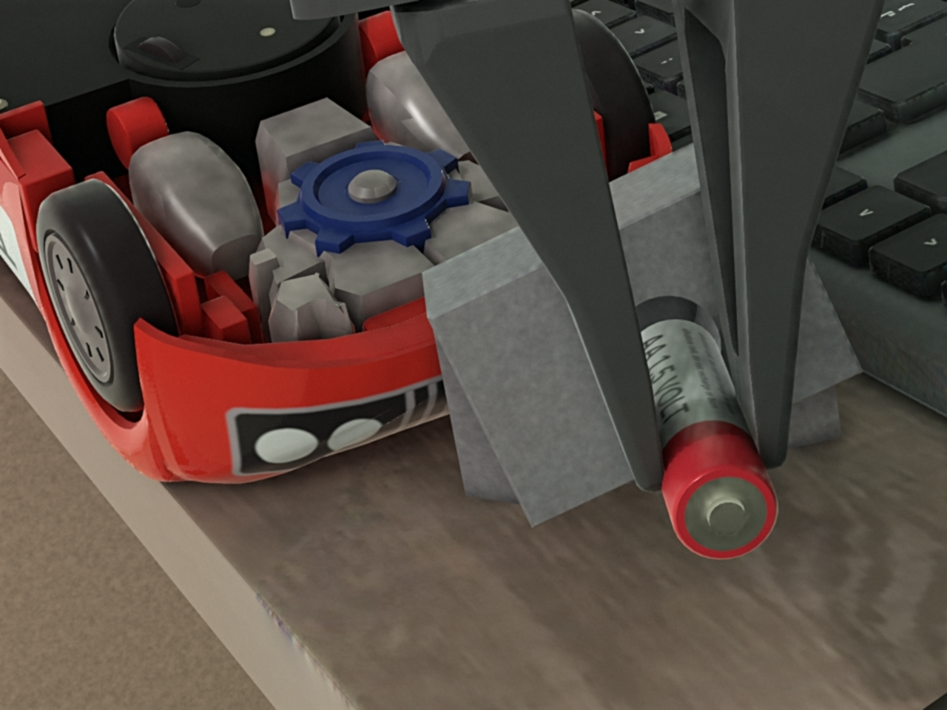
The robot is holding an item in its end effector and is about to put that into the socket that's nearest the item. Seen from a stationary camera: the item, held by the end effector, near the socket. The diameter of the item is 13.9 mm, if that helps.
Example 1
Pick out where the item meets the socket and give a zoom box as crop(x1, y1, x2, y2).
crop(470, 150, 830, 510)
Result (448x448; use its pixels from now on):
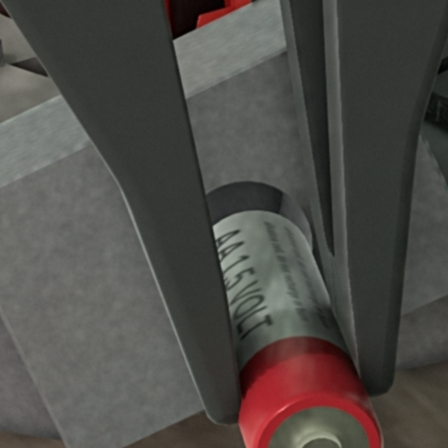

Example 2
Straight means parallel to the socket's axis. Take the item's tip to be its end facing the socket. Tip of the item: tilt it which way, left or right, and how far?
2.2° to the right

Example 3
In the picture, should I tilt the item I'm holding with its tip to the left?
No

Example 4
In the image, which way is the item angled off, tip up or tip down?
Tip up

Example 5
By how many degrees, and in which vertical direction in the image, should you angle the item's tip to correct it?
10.6° down

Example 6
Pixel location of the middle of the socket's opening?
[245, 246]

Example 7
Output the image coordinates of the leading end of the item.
[251, 263]

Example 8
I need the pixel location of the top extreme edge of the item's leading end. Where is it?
[254, 208]

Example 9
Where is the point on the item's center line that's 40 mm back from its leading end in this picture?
[305, 415]

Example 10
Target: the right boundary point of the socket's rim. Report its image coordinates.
[312, 246]

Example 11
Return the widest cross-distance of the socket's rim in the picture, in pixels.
135 px

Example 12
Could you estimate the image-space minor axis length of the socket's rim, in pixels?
129 px

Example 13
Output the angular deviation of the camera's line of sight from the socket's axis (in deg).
14.5 degrees

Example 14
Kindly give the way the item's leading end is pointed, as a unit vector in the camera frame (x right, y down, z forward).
[-0.08, -0.40, 0.91]

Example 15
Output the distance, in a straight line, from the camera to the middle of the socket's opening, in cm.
42.3 cm

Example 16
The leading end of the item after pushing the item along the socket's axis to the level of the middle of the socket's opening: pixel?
[243, 245]

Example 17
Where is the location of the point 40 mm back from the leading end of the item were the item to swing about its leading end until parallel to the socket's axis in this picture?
[292, 350]
